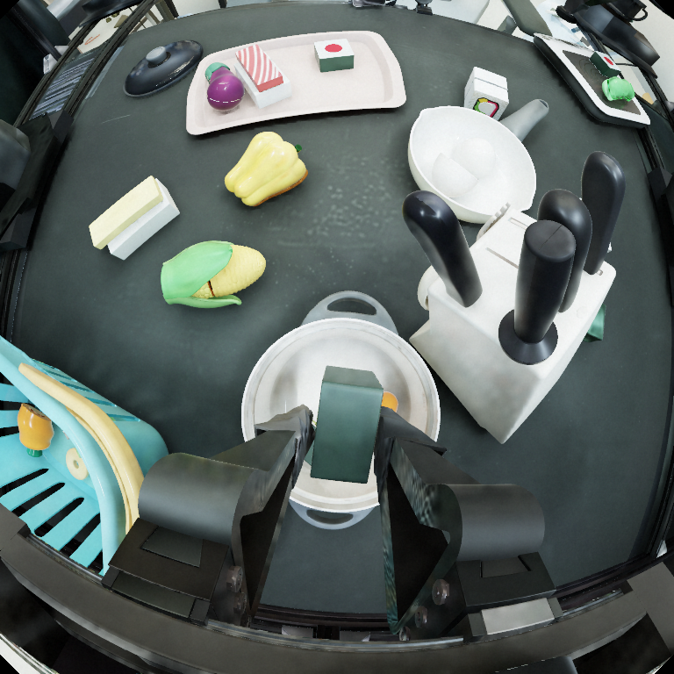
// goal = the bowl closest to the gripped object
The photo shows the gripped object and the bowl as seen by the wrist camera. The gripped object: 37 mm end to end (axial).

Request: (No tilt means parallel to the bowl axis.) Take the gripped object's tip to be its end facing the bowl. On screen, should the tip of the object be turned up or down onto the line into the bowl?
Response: down

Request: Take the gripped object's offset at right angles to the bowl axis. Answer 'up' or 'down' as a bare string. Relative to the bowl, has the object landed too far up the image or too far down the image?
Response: up

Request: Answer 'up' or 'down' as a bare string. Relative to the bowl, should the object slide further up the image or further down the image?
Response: down

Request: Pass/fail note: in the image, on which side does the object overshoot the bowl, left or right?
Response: Right

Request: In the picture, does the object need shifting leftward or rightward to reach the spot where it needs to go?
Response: It needs shifting leftward.
